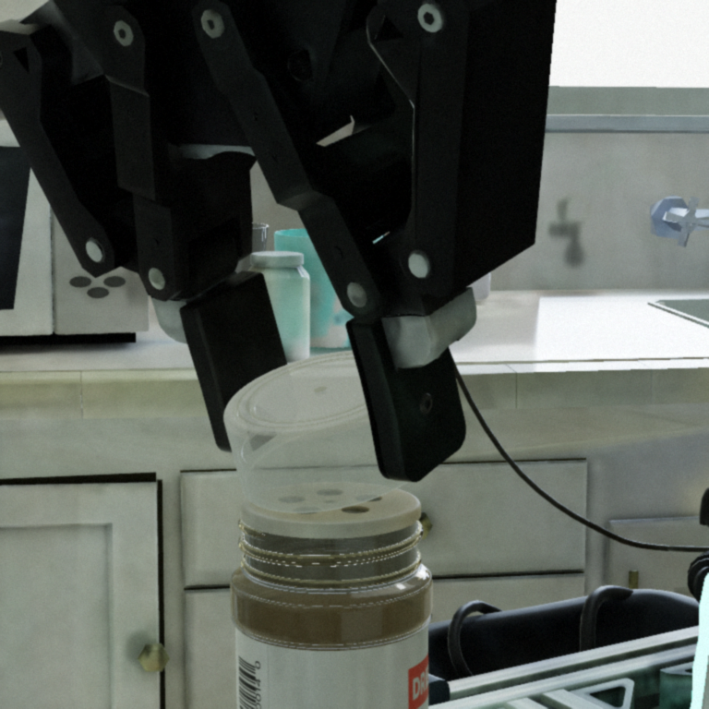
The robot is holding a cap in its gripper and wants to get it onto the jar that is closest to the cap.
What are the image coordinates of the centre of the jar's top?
(330, 501)
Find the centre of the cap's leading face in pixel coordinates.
(338, 464)
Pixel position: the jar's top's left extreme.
(239, 502)
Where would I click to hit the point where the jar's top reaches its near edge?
(330, 523)
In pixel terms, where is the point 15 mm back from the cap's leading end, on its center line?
(323, 402)
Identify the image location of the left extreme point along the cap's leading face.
(241, 484)
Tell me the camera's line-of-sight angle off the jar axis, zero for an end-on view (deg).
77°
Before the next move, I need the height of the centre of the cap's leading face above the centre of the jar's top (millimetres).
7.4 mm
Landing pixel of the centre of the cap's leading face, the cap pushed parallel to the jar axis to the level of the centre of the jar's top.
(339, 496)
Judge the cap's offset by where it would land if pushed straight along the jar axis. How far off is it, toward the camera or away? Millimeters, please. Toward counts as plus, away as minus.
-3.9 mm
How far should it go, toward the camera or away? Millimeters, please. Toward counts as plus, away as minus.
+3.9 mm
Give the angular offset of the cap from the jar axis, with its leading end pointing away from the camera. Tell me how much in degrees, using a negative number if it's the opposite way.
13
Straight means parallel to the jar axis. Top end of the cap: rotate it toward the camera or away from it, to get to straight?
Away
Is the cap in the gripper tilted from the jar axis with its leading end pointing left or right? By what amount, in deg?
right, 12°
